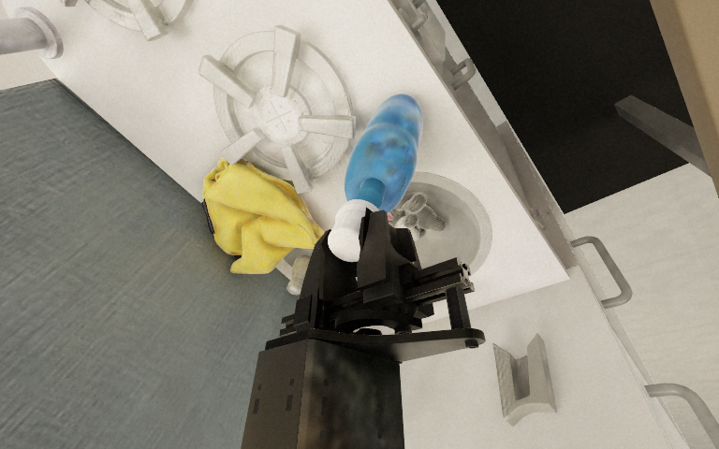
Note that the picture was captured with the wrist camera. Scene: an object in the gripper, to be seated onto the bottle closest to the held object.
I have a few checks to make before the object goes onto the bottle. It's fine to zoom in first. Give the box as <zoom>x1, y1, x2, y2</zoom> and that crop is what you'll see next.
<zoom>310, 170, 410, 270</zoom>
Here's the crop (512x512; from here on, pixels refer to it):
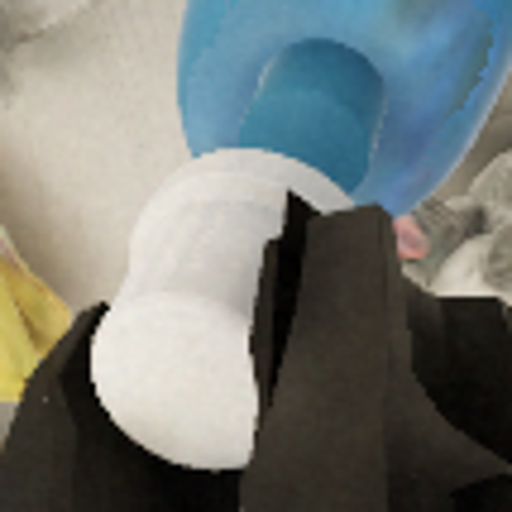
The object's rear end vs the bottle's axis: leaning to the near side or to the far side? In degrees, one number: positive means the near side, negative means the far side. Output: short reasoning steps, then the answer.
If it were straight, the object would be seen about 38° from end-on
It's seen about 36° from end-on
Its rear end leans 38 - 36 = 2° to the near side, so its leading end points to the far side
So: 2
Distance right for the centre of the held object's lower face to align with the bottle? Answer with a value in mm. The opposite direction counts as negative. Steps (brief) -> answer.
Leading end at (261, 255), bottle at (303, 150)
Gap along the axis ≈ 20.3 mm
Pushed straight on, it lands at (300, 154)
Its miss has a component of 1.6 px left
Scale that way ≈ 8.79 px/mm
Offset = 1.6 / 8.79 = 0.2 mm
So: 0.2
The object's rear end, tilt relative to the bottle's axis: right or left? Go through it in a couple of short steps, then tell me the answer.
Leading end at (261, 255)
20 mm back along its center line: (201, 367)
If it were straight, that would be at (215, 377)
The difference has a component of 17.0 px left
At about 10.69 px/mm, that's 17.0 / 10.69 = 1.6 mm
Its rear end leans asin(1.6 / 20) = 5° that way, so its leading end points right
So: Left
